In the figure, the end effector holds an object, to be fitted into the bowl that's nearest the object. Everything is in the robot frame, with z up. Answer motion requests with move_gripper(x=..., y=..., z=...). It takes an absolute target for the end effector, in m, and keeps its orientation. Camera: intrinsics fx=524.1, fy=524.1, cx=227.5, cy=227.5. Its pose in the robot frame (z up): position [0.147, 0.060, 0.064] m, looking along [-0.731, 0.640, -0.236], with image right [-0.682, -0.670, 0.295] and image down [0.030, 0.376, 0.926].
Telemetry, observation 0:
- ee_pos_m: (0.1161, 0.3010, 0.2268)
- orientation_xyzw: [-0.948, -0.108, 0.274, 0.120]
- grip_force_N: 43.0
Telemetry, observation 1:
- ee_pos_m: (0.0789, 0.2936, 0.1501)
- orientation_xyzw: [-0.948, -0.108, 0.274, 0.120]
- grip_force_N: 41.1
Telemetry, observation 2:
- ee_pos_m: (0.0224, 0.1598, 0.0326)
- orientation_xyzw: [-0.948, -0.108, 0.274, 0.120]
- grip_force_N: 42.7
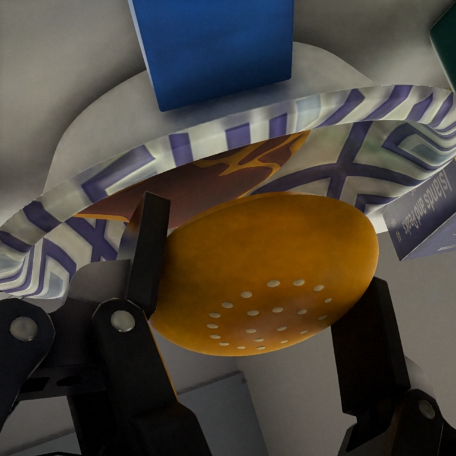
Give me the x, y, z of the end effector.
(0.0224, 0.1598, 0.0326)

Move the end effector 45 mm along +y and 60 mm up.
move_gripper(x=0.0224, y=0.2048, z=0.0926)
